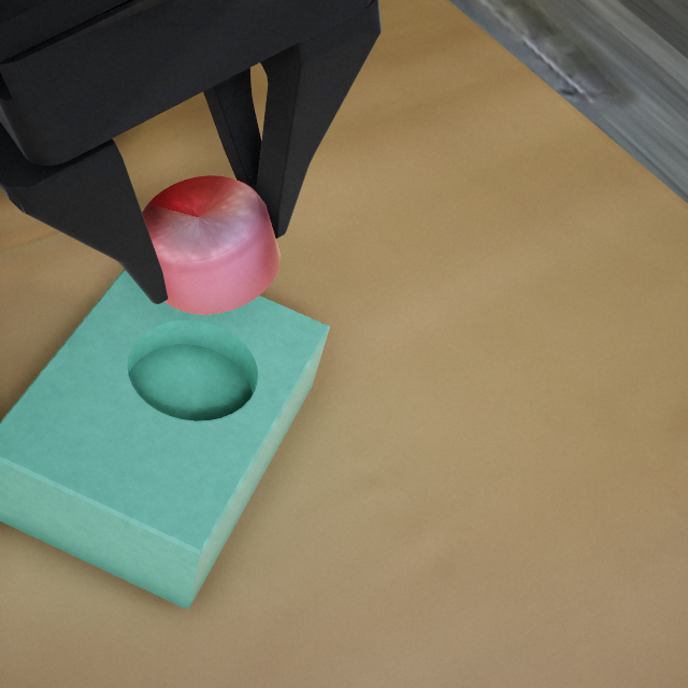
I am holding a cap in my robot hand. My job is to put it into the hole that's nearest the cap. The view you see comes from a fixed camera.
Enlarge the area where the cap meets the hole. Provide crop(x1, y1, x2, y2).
crop(30, 120, 380, 470)
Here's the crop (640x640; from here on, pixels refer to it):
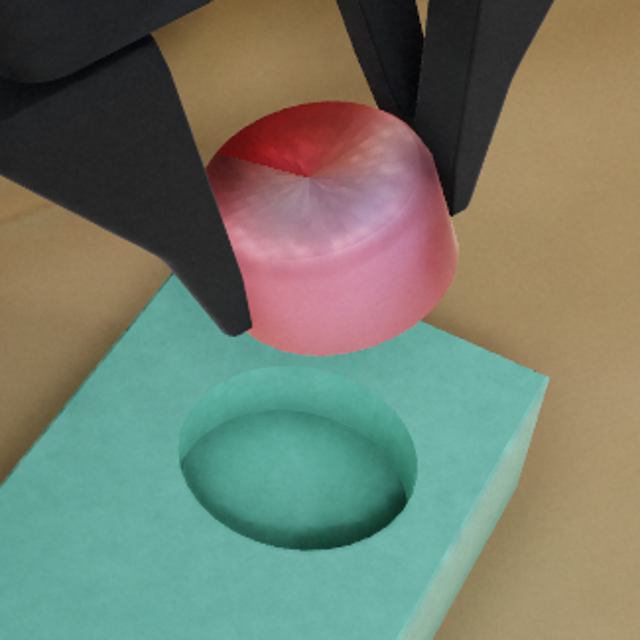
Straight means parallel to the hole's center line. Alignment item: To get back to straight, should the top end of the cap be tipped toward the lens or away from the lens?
The top end should be tipped 3° away from the lens.
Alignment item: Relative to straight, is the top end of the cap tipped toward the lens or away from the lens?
The top end is tipped 3° toward the lens.
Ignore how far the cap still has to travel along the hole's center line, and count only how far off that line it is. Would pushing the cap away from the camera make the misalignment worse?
Yes
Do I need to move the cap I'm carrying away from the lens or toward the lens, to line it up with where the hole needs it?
I need to move it toward the lens.
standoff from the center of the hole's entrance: 28.5 mm
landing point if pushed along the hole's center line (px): (318, 400)
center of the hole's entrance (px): (299, 454)
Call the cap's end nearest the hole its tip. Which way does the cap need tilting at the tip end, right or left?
Left
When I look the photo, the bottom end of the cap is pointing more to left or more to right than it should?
right
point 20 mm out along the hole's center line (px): (314, 363)
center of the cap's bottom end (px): (341, 266)
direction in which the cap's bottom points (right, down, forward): [0.15, 0.62, 0.77]
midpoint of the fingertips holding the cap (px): (330, 245)
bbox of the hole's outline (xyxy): [178, 366, 417, 549]
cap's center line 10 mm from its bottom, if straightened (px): (349, 213)
